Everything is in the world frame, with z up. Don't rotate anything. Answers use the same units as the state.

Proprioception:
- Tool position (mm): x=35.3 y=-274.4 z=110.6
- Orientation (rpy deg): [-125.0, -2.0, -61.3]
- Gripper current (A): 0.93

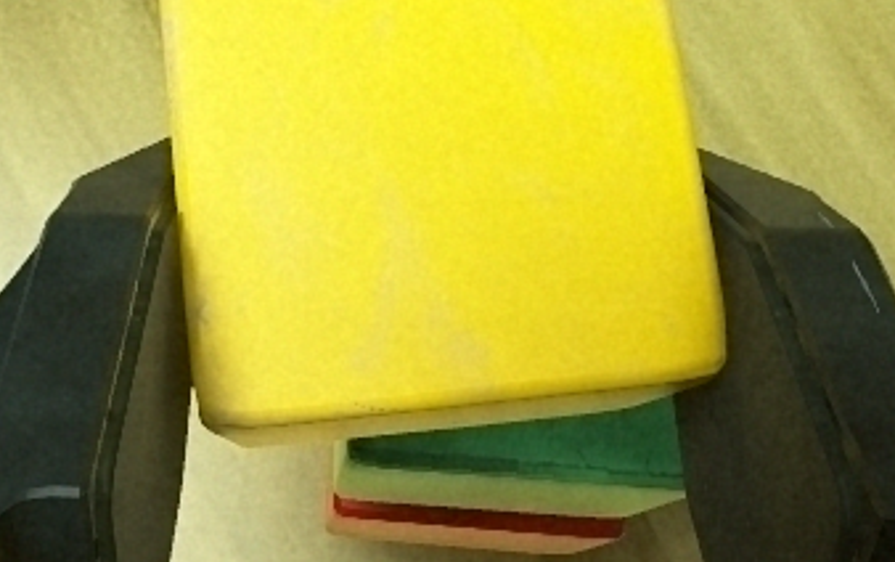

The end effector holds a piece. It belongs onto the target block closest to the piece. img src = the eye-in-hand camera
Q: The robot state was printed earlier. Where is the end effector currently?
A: x=35.3 y=-274.4 z=110.6
